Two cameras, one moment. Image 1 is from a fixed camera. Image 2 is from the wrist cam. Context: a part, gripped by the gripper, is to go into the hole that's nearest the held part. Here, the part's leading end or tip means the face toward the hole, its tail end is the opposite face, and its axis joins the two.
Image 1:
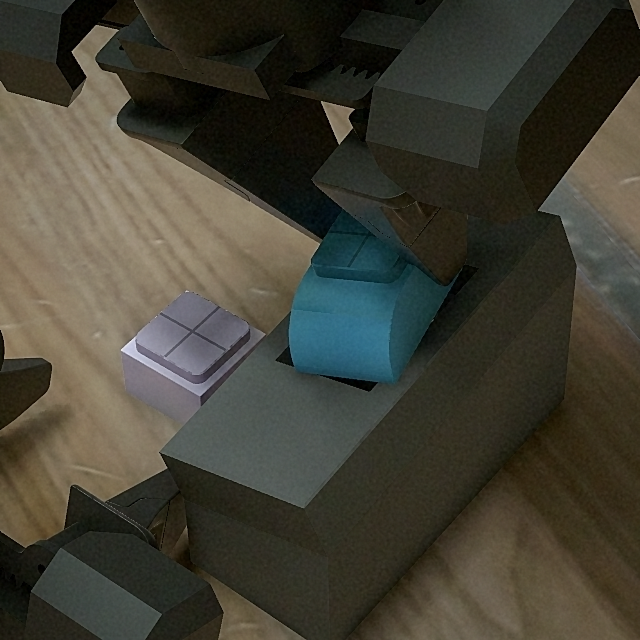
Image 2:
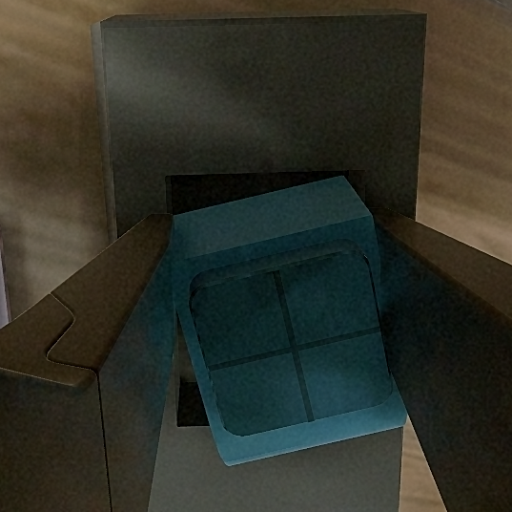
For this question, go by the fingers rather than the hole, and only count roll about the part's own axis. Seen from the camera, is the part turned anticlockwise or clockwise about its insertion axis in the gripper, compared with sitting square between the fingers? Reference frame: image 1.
Anticlockwise
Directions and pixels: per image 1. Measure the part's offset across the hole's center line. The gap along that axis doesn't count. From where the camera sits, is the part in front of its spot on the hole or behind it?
in front
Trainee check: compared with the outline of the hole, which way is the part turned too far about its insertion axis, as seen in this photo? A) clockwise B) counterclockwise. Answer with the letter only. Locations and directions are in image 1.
B
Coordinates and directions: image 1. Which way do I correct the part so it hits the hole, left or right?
left
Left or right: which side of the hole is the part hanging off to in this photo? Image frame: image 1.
right
